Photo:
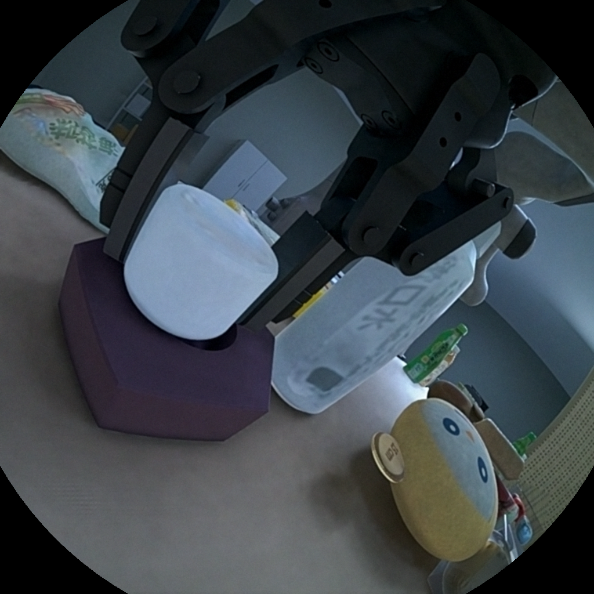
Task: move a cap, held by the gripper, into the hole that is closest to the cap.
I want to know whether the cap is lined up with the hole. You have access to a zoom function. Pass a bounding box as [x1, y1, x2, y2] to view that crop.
[40, 150, 300, 410]
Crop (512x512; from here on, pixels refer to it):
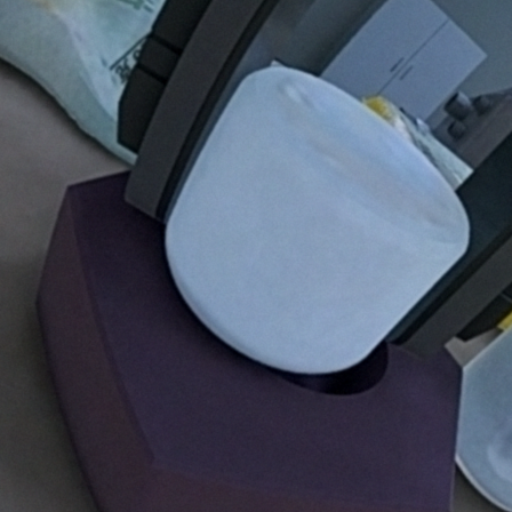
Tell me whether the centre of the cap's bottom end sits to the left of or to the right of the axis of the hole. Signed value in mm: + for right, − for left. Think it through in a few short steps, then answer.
Bottom at (275, 274), hole at (298, 298)
Gap along the axis ≈ 3.6 mm
Pushed straight in, it lands at (264, 290)
Its miss has a component of 32.3 px left
Scale that way ≈ 6.12 px/mm
Offset = 32.3 / 6.12 = 5.3 mm
Answer: -5.3
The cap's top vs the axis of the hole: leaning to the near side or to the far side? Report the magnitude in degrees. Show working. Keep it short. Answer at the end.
If it were straight, the cap would be seen about 59° from end-on
It's seen about 54° from end-on
Its top leans 59 - 54 = 5° to the near side, so its bottom points to the far side
Answer: Near side, 5°
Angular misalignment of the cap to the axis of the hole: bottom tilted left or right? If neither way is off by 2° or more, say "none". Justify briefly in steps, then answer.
Bottom at (275, 274)
20 mm back along its center line: (347, 173)
If it were straight, that would be at (352, 173)
The difference has a component of 3.1 px left
At about 7.18 px/mm, that's 3.1 / 7.18 = 0.4 mm
Its top leans asin(0.4 / 20) = 1° that way, so its bottom points right
Answer: none
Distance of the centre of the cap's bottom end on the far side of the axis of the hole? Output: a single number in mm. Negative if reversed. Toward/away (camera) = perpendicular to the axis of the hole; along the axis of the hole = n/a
-4.4
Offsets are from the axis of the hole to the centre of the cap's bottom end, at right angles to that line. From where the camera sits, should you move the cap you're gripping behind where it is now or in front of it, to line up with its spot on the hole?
Behind
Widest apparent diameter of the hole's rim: 230 px
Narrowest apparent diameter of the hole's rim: 125 px
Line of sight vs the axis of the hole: 59°
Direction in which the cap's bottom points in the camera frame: [-0.69, 0.65, 0.31]
